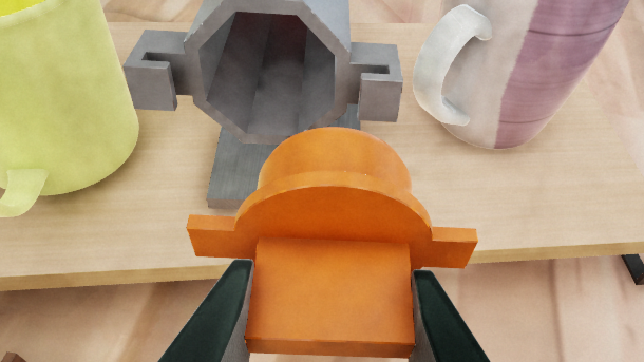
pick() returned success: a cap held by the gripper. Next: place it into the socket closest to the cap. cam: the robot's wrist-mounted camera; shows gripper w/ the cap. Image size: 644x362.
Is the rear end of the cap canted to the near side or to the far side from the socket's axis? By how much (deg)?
far side, 9 degrees
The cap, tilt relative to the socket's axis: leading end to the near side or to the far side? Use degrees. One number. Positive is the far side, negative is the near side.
-9
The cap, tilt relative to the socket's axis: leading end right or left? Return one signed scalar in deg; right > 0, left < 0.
0
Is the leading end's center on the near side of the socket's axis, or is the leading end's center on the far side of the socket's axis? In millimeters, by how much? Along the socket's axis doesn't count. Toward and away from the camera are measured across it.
far side, 3.3 mm
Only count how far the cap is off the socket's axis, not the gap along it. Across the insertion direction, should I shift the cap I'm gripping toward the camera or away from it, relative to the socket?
I should shift it toward the camera.
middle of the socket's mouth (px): (269, 80)
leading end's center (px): (335, 177)
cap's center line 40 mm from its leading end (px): (330, 321)
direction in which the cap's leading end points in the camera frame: [0.01, -0.81, 0.58]
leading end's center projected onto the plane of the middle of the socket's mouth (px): (335, 98)
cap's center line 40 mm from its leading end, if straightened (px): (335, 306)
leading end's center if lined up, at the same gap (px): (254, 159)
